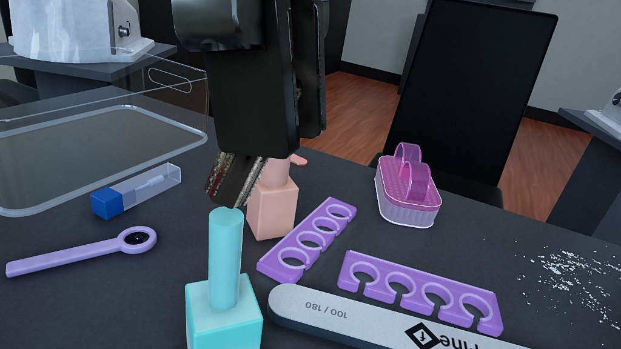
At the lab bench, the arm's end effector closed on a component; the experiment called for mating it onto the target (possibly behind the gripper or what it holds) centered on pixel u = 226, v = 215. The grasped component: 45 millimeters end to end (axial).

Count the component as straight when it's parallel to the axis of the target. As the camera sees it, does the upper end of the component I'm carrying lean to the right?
Yes

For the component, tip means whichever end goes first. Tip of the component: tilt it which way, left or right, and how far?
16° to the right

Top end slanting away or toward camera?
toward
